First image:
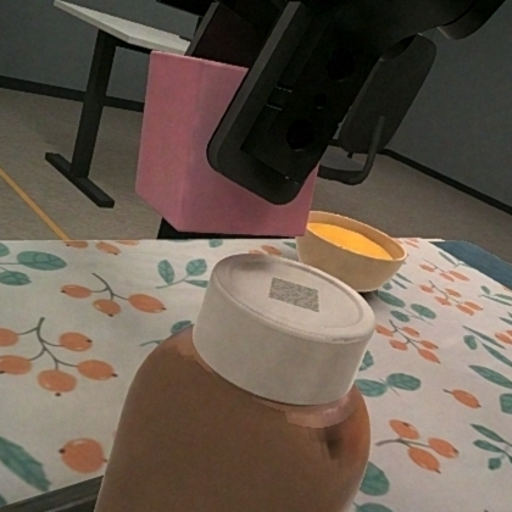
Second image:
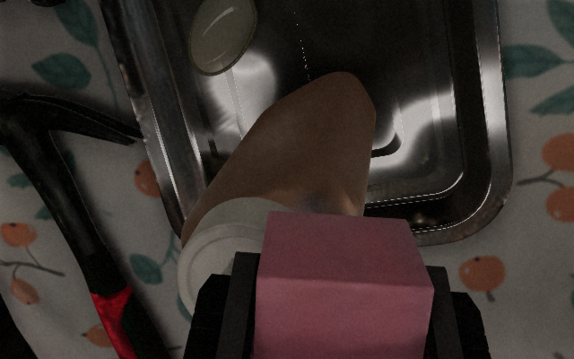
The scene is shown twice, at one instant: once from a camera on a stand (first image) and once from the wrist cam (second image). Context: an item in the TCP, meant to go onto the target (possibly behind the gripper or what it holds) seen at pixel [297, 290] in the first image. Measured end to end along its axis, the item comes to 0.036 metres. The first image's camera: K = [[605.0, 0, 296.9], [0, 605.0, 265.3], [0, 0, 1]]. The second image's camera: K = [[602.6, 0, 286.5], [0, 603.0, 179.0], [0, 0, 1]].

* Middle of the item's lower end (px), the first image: [216, 214]
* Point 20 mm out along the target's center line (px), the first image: [325, 212]
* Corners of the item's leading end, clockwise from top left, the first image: [133, 192], [245, 201], [305, 237], [177, 232]
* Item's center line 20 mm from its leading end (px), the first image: [228, 135]
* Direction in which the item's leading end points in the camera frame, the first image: [-0.19, 0.94, 0.28]
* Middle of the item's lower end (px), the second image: [333, 272]
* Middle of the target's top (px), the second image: [242, 288]
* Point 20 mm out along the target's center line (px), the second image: [223, 330]
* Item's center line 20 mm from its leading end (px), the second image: [336, 312]
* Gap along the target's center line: 6.5 mm
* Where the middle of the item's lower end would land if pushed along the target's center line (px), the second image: [335, 259]
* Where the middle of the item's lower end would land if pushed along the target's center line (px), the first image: [209, 237]
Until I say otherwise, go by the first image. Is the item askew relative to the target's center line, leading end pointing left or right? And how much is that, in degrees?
8 degrees right
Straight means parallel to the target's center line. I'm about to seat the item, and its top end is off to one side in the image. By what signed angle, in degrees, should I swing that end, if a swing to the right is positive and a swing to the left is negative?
8°
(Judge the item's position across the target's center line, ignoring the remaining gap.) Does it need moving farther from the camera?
No.
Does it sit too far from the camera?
Yes.
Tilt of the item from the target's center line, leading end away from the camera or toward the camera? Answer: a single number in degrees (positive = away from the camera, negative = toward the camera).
-4
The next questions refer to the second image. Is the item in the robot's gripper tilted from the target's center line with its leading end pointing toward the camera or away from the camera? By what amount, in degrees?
6 degrees away
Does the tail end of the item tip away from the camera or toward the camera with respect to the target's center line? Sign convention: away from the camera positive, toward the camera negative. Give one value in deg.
-6
